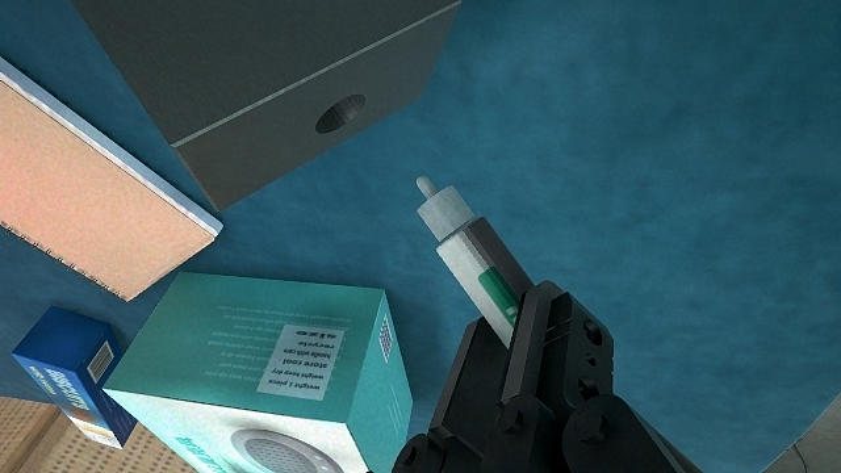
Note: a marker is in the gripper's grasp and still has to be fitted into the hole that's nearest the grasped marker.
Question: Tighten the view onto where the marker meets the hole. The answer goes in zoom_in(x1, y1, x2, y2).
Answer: zoom_in(90, 0, 510, 420)
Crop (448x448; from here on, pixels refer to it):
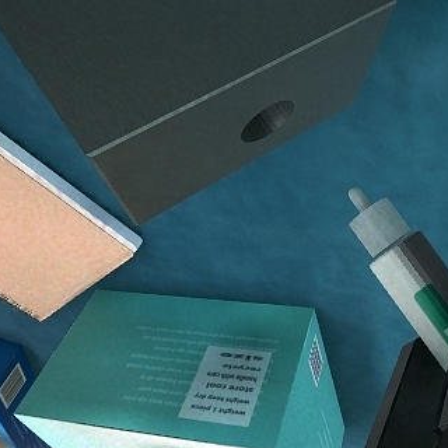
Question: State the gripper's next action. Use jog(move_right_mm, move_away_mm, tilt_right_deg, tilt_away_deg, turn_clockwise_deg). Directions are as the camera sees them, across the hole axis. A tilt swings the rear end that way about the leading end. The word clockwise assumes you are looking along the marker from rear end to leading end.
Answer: jog(-7.6, 2.3, 0, 1, 0)
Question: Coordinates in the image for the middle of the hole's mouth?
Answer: (268, 122)
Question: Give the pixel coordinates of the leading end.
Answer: (351, 188)
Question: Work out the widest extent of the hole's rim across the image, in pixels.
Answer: 64 px
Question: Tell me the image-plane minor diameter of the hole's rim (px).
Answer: 24 px
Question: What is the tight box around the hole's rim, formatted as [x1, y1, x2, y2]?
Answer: [240, 100, 294, 142]
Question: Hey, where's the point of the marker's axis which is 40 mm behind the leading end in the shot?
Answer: (442, 313)
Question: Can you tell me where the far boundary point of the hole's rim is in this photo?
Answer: (275, 130)
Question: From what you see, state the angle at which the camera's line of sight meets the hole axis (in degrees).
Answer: 69.1°
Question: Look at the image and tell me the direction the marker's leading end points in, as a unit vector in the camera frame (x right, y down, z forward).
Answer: [-0.58, -0.81, 0.07]
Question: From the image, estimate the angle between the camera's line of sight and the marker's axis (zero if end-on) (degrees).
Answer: 79.7°
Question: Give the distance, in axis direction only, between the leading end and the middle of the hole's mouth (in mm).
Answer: 28 mm
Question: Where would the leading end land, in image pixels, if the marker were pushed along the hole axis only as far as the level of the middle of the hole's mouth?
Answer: (289, 102)
